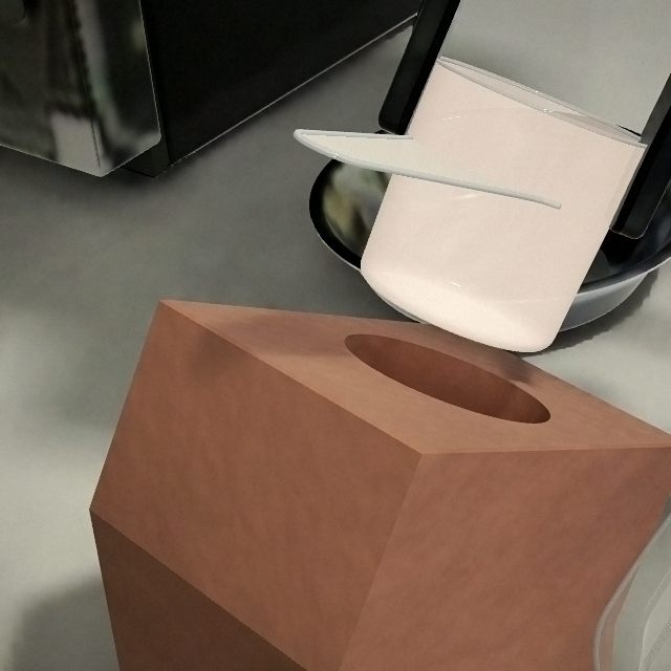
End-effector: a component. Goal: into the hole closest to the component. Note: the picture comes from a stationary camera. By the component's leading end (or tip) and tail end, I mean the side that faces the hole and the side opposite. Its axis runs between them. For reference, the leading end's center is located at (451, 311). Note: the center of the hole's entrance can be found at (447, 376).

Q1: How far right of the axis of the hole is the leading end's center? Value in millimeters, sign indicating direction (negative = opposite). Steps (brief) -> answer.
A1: Leading end at (451, 311), hole at (447, 376)
Gap along the axis ≈ 13.4 mm
Pushed straight in, it lands at (430, 369)
Its miss has a component of 19.0 px left
Scale that way ≈ 4.68 px/mm
Offset = 19.0 / 4.68 = 4.1 mm
Answer: -4.1

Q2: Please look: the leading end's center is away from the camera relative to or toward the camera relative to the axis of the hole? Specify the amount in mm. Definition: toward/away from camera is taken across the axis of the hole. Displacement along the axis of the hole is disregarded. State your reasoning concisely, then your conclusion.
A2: Leading end at (451, 311), hole at (447, 376)
Gap along the axis ≈ 13.4 mm
Pushed straight in, it lands at (430, 369)
Its miss has a component of 1.2 px away from the camera
Scale that way ≈ 0.96 px/mm
Offset = 1.2 / 0.96 = 1.2 mm
Answer: away, 1.2 mm

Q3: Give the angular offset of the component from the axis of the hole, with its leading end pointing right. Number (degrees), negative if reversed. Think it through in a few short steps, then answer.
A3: Leading end at (451, 311)
30 mm back along its center line: (507, 181)
If it were straight, that would be at (502, 178)
The difference has a component of 5.8 px right
At about 4.81 px/mm, that's 5.8 / 4.81 = 1.2 mm
Its tail end leans asin(1.2 / 30) = 2° that way, so its leading end points left
Answer: -2

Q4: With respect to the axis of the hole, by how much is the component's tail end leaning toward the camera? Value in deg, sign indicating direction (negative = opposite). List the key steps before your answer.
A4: If it were straight, the component would be seen about 81° from end-on
It's seen about 78° from end-on
Its tail end leans 81 - 78 = 3° toward the camera, so its leading end points away from the camera
Answer: 3

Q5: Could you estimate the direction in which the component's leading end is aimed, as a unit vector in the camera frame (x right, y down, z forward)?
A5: [-0.37, 0.90, 0.25]

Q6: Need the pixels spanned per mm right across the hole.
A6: 4.7
